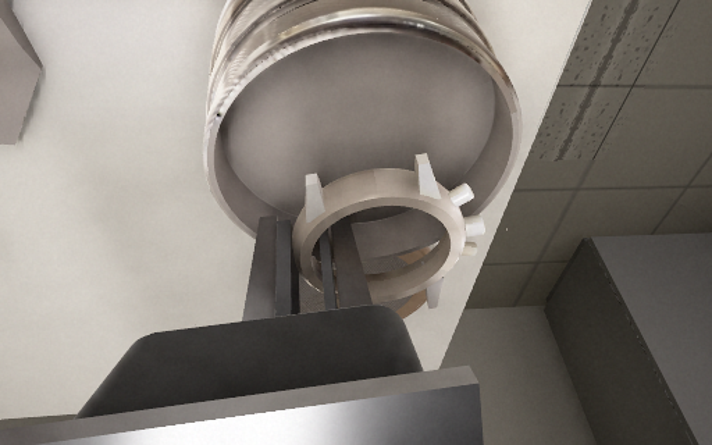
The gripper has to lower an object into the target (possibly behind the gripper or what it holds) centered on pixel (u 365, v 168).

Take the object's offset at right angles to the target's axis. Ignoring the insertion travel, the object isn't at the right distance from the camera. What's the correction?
Bring it closer to the camera.
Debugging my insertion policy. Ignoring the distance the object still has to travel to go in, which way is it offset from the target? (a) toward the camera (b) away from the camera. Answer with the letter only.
b
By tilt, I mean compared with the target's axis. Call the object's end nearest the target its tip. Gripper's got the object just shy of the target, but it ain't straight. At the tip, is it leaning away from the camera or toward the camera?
Away
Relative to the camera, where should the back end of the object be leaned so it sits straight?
Away from the camera
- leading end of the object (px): (376, 227)
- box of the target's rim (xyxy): [213, 32, 511, 258]
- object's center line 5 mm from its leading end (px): (379, 243)
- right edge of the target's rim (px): (513, 141)
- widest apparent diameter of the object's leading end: 164 px
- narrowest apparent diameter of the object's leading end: 111 px
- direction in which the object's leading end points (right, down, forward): [-0.11, -0.72, 0.68]
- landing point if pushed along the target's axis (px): (375, 222)
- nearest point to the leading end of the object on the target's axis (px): (366, 174)
